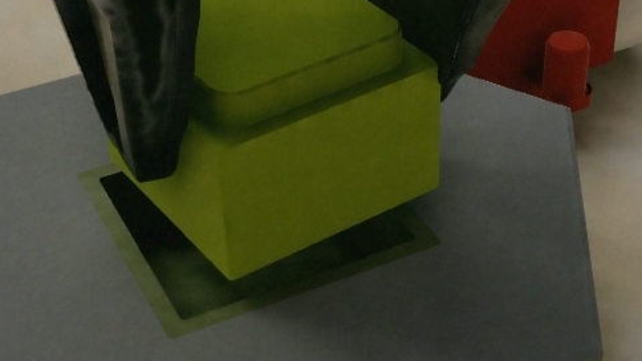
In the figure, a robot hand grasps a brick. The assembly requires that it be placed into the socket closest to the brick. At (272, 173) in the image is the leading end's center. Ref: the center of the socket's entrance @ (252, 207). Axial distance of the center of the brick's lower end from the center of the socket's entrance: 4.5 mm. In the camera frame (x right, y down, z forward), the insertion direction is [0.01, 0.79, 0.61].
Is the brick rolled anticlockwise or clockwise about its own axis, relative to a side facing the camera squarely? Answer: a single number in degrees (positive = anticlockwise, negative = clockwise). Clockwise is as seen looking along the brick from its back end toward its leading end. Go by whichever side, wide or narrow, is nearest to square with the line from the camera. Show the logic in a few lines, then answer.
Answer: Across its leading end, its midline runs from (166, 217) to (369, 132)
Square to the camera, that would run from (151, 182) to (391, 164)
So it's rolled about 30° anticlockwise
Answer: 30

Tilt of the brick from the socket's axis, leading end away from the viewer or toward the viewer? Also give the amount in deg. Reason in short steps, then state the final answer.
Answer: If it were straight, the brick would be seen about 53° from end-on
It's seen about 54° from end-on
Its back end leans 54 - 53 = 1° away from the viewer, so its leading end points toward the viewer
Answer: Toward, 1°

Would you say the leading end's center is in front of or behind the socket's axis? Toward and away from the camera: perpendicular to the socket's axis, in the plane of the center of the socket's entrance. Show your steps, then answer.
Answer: Leading end at (272, 173), socket at (252, 207)
Gap along the axis ≈ 4.5 mm
Pushed straight in, it lands at (274, 200)
Its miss has a component of 5.6 px away from the viewer
Scale that way ≈ 4.58 px/mm
Offset = 5.6 / 4.58 = 1.2 mm
Answer: Behind

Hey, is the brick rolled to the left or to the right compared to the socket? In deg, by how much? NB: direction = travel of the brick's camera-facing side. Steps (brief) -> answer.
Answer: Across its leading end, its midline runs from (166, 217) to (369, 132)
Matched to the socket, that would run from (158, 208) to (378, 141)
So it's rolled about 8° to the right
Answer: Right, 8°

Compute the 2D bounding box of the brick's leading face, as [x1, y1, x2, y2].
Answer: [109, 84, 440, 283]

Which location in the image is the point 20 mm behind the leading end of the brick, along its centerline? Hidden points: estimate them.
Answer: (262, 42)

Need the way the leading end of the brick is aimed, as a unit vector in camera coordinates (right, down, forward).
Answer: [0.00, 0.80, 0.60]

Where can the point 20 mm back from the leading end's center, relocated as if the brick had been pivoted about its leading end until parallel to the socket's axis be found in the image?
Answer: (261, 43)
